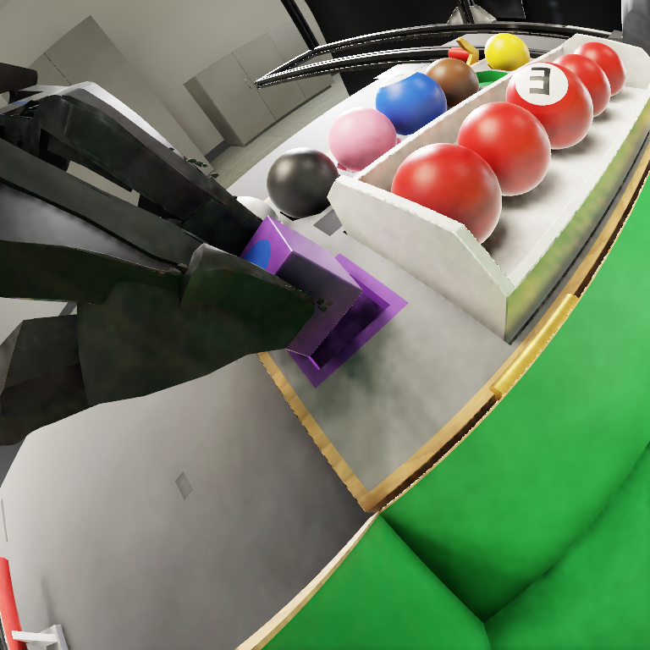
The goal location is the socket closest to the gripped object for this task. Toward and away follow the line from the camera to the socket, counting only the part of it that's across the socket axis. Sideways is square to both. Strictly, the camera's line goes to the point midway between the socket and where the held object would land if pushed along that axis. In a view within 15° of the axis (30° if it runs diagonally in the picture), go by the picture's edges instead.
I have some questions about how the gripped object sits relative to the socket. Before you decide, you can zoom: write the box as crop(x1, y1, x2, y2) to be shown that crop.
crop(230, 200, 440, 410)
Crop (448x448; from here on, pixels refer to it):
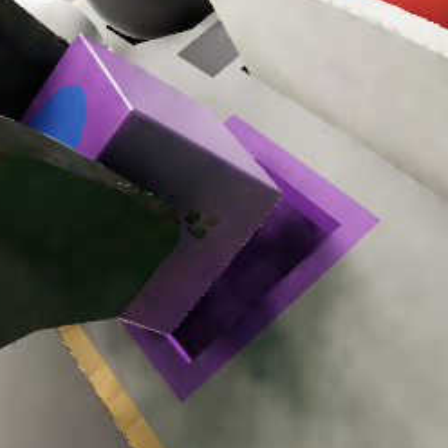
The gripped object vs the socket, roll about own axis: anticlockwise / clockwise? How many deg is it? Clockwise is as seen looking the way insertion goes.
clockwise, 7°
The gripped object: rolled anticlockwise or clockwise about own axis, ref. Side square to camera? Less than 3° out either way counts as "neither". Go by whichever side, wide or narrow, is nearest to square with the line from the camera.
clockwise
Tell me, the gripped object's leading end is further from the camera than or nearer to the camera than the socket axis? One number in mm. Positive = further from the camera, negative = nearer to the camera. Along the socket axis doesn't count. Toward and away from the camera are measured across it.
-0.4
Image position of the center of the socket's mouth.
(210, 239)
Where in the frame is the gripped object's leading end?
(192, 217)
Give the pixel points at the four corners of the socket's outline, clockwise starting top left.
(99, 250), (229, 137), (341, 227), (186, 364)
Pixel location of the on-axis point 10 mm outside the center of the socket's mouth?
(176, 195)
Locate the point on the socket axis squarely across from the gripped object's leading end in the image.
(191, 215)
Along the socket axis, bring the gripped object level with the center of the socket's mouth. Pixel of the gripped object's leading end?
(211, 241)
